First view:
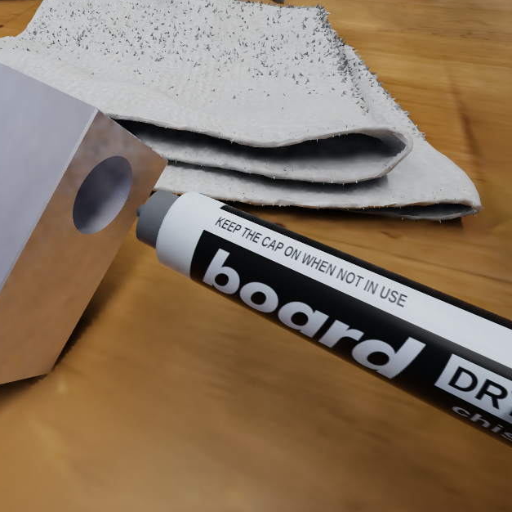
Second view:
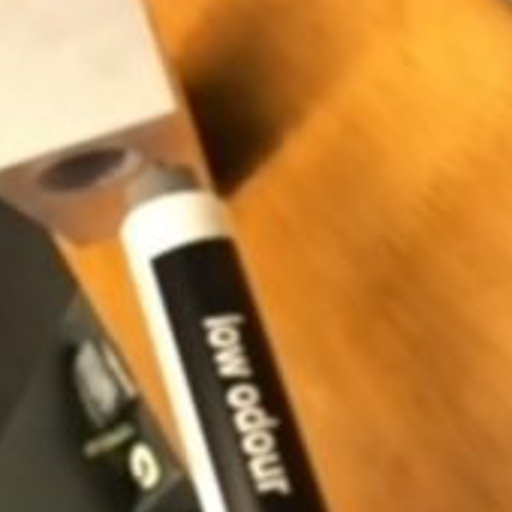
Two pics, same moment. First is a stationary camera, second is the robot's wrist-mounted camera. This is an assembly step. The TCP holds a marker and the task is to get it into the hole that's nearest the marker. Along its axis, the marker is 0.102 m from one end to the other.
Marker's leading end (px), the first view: (137, 209)
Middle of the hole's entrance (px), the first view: (104, 196)
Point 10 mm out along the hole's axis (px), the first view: (138, 217)
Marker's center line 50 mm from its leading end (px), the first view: (366, 315)
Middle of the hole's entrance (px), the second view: (89, 171)
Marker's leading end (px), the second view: (155, 162)
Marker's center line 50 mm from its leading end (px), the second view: (242, 433)
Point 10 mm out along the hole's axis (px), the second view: (103, 221)
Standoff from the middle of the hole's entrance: 0.0026 m
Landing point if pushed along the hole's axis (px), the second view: (151, 149)
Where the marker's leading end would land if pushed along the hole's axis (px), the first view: (129, 204)

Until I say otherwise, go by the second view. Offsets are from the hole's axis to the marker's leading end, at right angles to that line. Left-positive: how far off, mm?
-11.8 mm

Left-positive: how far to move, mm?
11.8 mm

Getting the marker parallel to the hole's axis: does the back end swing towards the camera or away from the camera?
Away

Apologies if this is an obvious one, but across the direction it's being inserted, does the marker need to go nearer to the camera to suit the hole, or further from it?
further

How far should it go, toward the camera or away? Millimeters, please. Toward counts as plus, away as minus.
-2.2 mm
